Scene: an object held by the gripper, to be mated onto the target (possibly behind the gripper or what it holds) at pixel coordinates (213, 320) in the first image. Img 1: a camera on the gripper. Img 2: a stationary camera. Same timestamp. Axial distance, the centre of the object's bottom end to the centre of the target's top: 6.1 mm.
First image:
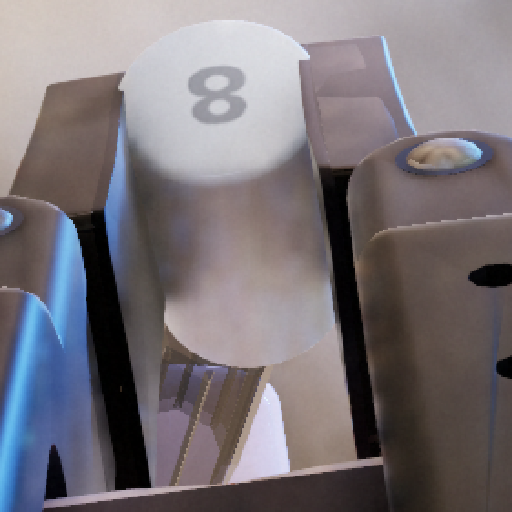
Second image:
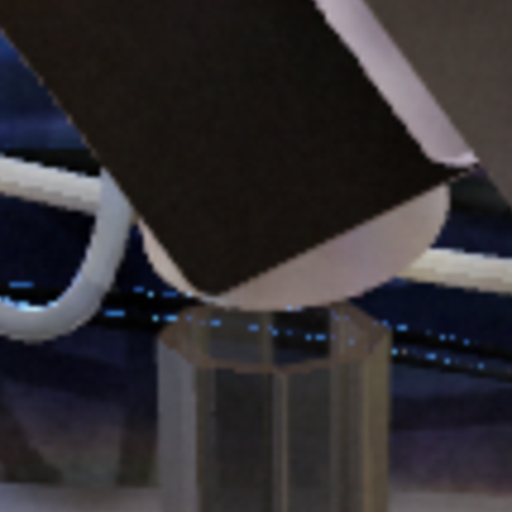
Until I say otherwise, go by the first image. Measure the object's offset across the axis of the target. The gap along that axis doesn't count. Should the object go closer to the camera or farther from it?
Closer
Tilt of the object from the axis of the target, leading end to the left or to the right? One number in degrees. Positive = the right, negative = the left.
16
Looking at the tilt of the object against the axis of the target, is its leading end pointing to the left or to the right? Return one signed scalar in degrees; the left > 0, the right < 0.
-16
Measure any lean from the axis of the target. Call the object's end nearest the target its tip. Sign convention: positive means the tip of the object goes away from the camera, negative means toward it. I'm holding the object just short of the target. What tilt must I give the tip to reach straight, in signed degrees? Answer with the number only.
-7
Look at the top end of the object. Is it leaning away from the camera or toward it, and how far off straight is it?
Toward the camera, 7 degrees
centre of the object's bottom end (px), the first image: [252, 283]
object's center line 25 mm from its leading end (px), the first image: [221, 114]
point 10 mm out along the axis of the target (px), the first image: [233, 257]
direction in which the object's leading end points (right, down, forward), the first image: [0.13, 0.70, 0.71]
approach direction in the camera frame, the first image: [-0.17, 0.72, 0.67]
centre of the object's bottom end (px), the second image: [296, 221]
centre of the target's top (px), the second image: [273, 332]
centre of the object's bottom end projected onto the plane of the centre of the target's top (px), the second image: [296, 319]
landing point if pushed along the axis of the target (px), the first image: [240, 321]
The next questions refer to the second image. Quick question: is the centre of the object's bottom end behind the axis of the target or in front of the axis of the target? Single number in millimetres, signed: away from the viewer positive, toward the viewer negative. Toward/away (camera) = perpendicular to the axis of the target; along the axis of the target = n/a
2
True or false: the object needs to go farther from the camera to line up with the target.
False
